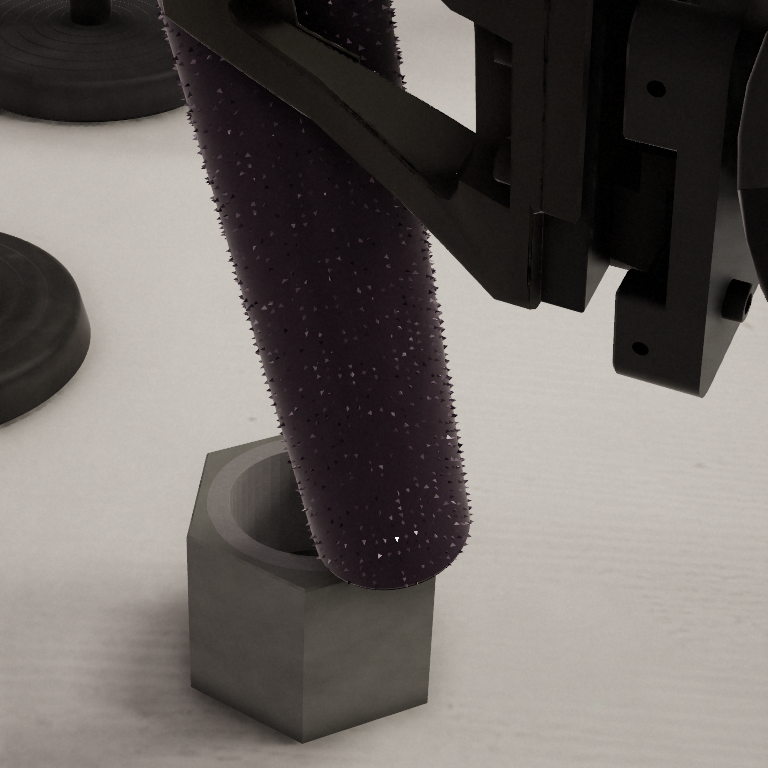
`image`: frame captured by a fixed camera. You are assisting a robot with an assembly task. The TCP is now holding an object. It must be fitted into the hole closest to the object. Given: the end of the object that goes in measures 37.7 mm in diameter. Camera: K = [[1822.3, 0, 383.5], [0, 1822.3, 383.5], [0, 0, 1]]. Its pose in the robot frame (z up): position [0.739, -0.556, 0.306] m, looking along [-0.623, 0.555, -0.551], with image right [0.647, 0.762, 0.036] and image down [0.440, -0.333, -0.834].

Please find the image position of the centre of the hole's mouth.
(318, 500)
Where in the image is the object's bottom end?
(393, 532)
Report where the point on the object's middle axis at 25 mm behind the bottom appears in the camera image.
(375, 454)
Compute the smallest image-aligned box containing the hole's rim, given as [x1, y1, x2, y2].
[229, 448, 406, 555]
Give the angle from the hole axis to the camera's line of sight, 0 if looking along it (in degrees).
52.9°
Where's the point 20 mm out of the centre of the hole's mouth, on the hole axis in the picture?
(319, 430)
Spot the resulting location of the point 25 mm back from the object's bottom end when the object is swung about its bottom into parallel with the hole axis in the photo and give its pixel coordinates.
(397, 440)
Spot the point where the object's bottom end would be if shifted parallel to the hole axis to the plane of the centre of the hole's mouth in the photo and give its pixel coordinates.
(391, 560)
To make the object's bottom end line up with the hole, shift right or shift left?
left
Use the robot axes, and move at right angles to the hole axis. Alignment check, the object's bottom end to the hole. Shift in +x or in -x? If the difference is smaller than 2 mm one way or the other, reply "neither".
-x
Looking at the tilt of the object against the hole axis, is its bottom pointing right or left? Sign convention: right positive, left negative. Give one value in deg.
+10.7
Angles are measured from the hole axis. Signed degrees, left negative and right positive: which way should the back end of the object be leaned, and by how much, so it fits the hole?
+10.7°
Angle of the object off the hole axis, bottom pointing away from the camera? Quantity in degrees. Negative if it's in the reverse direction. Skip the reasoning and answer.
+9.9
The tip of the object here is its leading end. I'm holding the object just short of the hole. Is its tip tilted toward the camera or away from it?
Away from the camera.
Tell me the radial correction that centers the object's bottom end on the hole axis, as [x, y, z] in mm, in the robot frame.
[-27.6, 0.8, 0.0]
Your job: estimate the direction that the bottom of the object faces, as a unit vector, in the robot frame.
[-0.01, 0.25, -0.97]
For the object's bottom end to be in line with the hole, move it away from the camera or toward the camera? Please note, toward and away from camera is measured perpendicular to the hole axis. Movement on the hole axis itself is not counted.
away
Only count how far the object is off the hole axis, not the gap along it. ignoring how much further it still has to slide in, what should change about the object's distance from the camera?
make it farther
